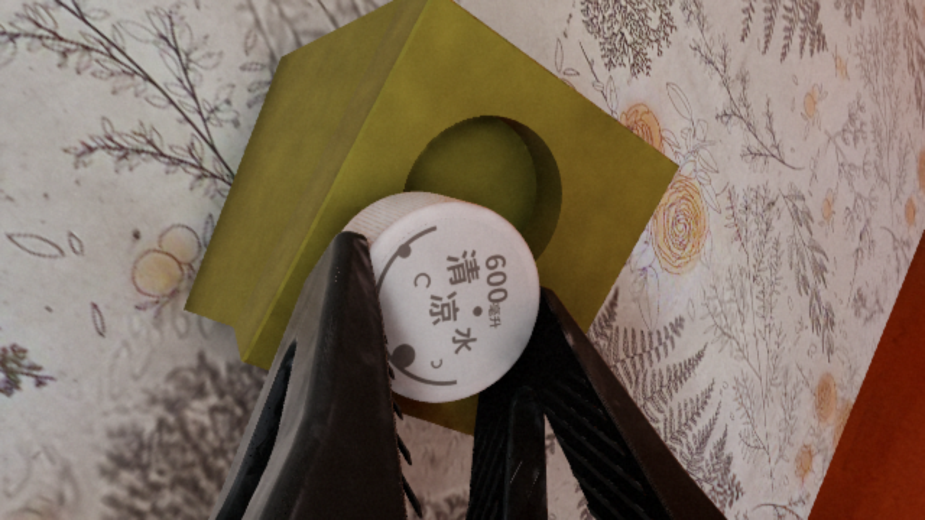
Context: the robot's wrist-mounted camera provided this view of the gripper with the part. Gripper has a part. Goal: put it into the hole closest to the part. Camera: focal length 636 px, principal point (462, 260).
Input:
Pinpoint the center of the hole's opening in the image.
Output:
(485, 206)
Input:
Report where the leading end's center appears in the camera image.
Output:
(415, 284)
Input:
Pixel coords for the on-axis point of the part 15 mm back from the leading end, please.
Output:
(452, 304)
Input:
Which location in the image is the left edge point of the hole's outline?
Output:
(401, 214)
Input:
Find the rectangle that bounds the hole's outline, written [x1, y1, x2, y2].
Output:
[401, 115, 561, 289]
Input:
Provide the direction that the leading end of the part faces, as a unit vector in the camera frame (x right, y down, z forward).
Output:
[-0.41, -0.15, 0.90]
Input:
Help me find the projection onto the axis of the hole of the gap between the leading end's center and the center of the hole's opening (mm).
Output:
6 mm
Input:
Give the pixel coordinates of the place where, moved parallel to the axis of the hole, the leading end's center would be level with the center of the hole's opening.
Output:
(403, 273)
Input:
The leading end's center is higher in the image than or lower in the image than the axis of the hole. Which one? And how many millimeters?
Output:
Lower, 10 mm
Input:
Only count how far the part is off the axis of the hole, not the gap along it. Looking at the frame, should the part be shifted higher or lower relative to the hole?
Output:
Higher
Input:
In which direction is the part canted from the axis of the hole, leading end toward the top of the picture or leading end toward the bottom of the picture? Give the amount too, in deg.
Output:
Down, 8°
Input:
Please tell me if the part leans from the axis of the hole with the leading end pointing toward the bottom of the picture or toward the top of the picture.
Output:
Down
